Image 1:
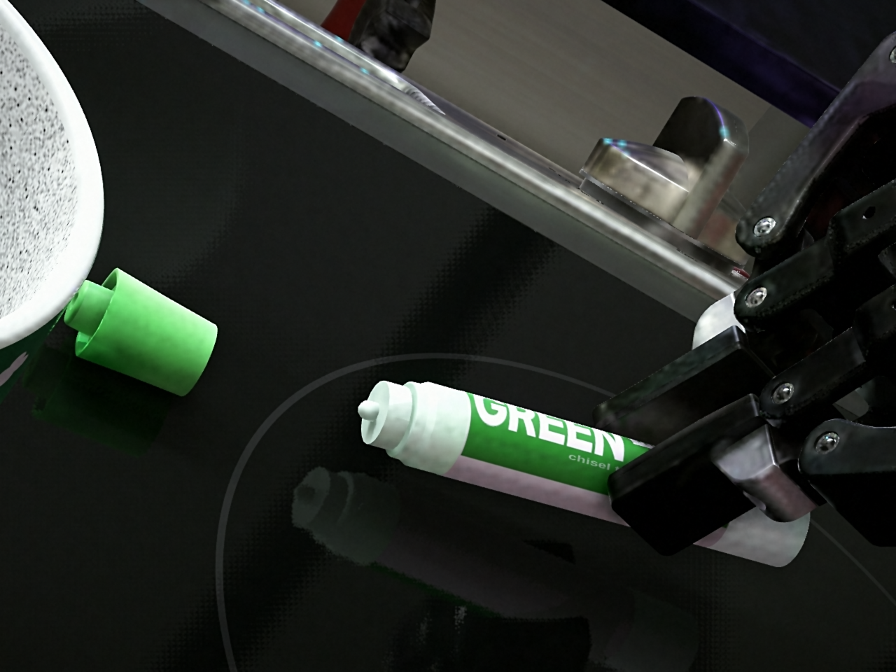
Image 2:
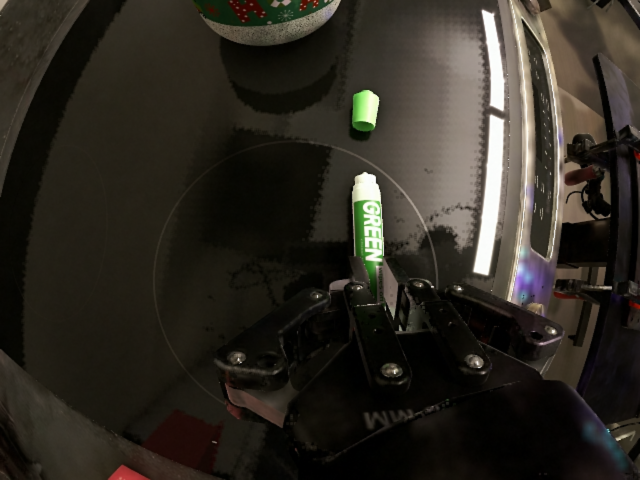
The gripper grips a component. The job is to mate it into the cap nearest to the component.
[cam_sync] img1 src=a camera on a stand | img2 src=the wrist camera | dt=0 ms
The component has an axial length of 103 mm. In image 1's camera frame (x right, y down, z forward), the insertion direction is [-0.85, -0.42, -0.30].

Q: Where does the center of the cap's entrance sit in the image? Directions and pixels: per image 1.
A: (198, 360)
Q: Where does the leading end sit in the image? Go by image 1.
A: (358, 407)
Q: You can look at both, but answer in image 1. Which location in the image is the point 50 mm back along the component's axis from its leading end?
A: (573, 467)
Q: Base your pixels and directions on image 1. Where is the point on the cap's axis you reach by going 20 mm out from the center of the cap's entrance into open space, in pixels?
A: (285, 402)
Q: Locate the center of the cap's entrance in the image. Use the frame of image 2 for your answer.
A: (363, 126)
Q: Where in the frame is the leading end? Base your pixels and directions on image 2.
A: (364, 172)
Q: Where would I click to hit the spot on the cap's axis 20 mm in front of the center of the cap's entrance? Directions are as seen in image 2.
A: (360, 152)
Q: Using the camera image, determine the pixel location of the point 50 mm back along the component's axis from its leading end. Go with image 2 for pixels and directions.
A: (368, 249)
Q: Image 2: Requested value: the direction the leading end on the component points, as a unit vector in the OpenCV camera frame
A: [-0.02, -0.99, 0.14]
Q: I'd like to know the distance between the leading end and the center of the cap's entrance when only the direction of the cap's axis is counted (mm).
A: 34.6 mm
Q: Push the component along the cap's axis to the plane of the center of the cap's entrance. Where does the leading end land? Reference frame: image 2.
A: (369, 124)
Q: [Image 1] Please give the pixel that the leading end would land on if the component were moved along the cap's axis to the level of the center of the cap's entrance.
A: (209, 335)
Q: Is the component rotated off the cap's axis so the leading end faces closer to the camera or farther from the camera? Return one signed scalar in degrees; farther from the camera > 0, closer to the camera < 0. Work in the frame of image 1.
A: -4
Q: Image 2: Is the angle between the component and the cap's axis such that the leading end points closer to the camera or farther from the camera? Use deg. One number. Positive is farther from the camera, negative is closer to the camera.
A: +4
